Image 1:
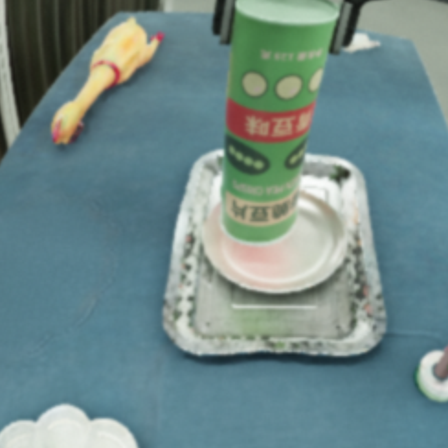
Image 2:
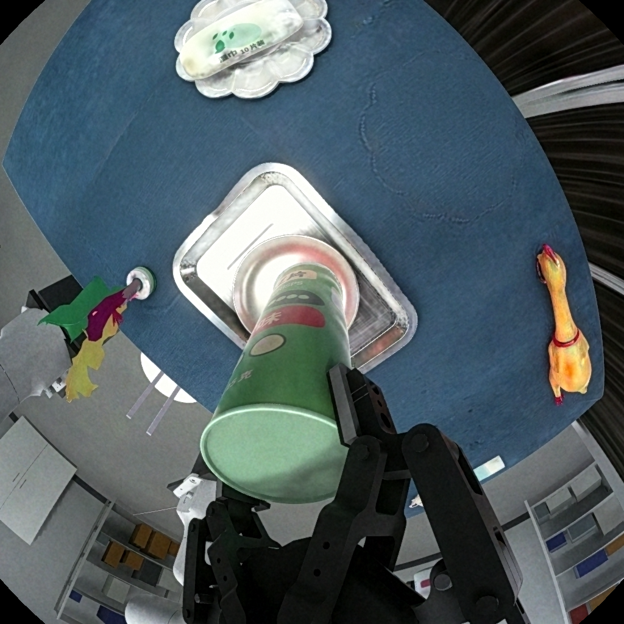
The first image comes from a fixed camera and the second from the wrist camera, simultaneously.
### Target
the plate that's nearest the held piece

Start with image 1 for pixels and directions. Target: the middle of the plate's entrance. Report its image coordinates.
(275, 232)
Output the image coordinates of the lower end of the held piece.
(258, 219)
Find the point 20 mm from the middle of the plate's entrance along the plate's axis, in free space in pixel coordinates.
(278, 216)
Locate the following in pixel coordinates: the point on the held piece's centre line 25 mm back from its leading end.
(259, 198)
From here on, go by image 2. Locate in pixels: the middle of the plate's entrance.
(294, 299)
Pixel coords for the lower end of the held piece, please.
(307, 295)
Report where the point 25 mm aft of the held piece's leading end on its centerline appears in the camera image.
(306, 304)
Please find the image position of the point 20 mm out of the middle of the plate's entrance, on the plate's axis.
(291, 306)
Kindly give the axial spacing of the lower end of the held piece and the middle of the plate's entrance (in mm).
11.5
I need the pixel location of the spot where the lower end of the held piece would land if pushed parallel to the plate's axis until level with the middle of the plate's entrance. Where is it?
(308, 291)
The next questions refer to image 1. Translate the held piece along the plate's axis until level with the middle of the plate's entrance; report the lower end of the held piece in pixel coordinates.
(257, 228)
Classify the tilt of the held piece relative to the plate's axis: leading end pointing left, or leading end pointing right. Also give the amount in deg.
1° right
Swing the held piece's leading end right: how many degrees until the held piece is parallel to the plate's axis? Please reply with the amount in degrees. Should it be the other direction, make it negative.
-1
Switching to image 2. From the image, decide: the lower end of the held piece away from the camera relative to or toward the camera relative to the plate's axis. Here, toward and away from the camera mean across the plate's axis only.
Toward
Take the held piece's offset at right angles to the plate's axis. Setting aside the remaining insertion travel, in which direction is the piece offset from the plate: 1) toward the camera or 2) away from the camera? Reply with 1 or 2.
1
